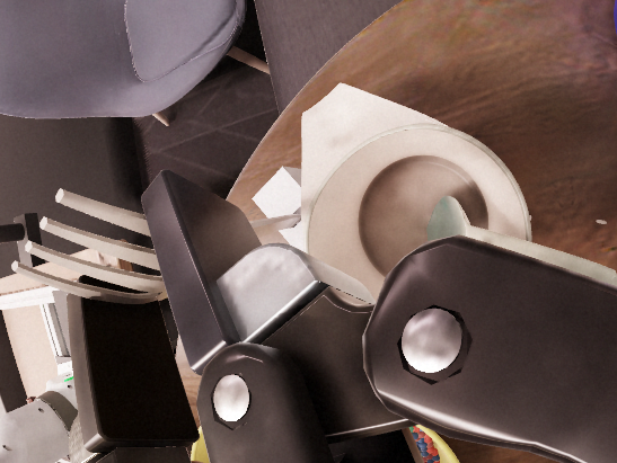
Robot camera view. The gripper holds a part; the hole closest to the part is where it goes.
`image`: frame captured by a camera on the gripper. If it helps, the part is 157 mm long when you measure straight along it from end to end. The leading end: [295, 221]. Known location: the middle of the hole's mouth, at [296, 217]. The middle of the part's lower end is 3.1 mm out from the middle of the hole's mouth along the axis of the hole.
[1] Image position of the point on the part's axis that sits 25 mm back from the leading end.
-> [282, 224]
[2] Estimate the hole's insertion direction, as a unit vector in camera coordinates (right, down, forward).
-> [0.49, -0.08, 0.87]
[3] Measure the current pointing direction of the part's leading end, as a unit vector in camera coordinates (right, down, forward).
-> [0.37, -0.07, 0.93]
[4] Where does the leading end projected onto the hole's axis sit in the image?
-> [294, 217]
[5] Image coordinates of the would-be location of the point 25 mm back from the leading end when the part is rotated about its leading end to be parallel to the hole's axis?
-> [276, 225]
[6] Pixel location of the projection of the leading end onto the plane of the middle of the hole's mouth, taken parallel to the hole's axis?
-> [297, 220]
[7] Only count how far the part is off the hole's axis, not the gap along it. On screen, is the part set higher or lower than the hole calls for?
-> lower
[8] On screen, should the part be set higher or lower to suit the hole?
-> higher
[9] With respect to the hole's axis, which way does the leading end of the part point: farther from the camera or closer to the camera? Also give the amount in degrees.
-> 8 degrees farther
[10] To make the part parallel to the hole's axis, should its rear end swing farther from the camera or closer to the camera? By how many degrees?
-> 8 degrees farther
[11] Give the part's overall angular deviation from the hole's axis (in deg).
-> 8
